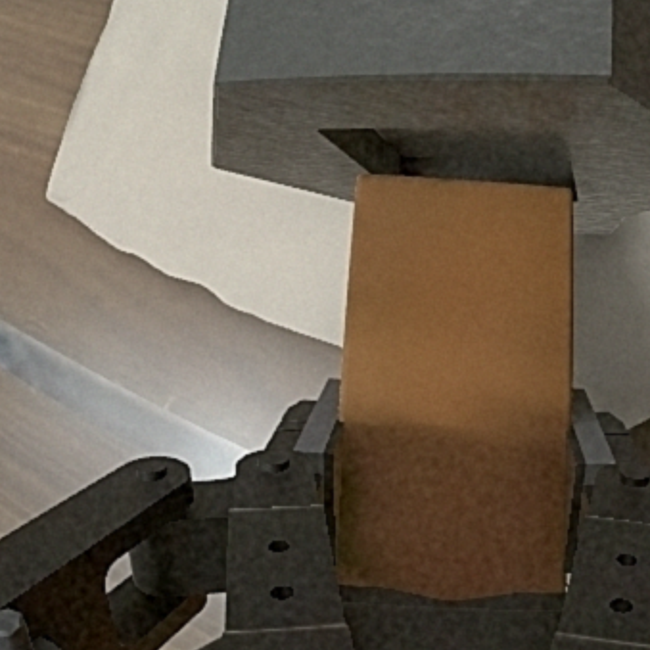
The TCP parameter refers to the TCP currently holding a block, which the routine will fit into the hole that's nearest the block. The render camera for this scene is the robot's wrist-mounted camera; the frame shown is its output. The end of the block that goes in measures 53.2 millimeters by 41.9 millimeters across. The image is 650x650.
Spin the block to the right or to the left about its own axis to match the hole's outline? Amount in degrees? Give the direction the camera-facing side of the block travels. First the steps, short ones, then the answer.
Across its leading end, its midline runs from [369, 216] to [555, 229]
Matched to the hole, that would run from [373, 222] to [556, 223]
So it's rolled about 11° to the right
Final answer: Left, 11°
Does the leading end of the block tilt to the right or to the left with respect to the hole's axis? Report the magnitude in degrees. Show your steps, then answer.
Leading end at [462, 222]
50 mm back along its center line: [446, 449]
If it were straight, that would be at [446, 447]
The difference has a component of 0.6 px to the right
At about 4.66 px/mm, that's 0.6 / 4.66 = 0.1 mm
Its tail end leans asin(0.1 / 50) = 0° that way
Final answer: 0°
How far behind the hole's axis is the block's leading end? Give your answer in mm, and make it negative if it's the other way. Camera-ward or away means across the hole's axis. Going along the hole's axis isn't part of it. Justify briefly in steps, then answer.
Leading end at [462, 222], hole at [465, 169]
Gap along the axis ≈ 7.9 mm
Pushed straight in, it lands at [465, 187]
Its miss has a component of 18.2 px away from the viewer
Scale that way ≈ 1.08 px/mm
Offset = 18.2 / 1.08 = 16.9 mm
Final answer: 16.9
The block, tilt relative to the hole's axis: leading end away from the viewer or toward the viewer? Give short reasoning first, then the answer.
If it were straight, the block would be seen about 80° from end-on
It's seen about 71° from end-on
Its tail end leans 80 - 71 = 9° toward the viewer, so its leading end points away from the viewer
Final answer: Away
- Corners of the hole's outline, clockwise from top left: [314, 129], [565, 130], [578, 202], [398, 196]
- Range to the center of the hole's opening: 15.4 cm
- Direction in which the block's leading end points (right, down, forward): [0.07, -0.97, 0.24]
